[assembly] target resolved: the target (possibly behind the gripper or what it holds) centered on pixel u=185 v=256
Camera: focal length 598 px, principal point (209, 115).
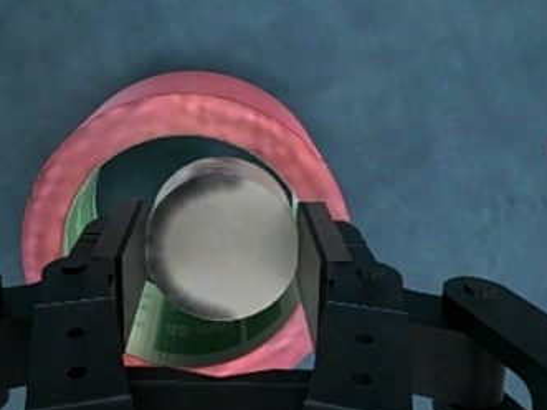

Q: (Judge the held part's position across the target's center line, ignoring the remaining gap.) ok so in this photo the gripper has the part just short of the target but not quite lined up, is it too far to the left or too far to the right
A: too far to the right
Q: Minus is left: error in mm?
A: 9.8 mm
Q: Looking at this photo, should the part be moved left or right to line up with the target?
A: It should be moved left.
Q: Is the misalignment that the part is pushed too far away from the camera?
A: No
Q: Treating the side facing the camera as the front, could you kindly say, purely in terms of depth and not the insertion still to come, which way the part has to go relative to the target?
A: Toward the back
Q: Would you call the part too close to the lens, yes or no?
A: Yes
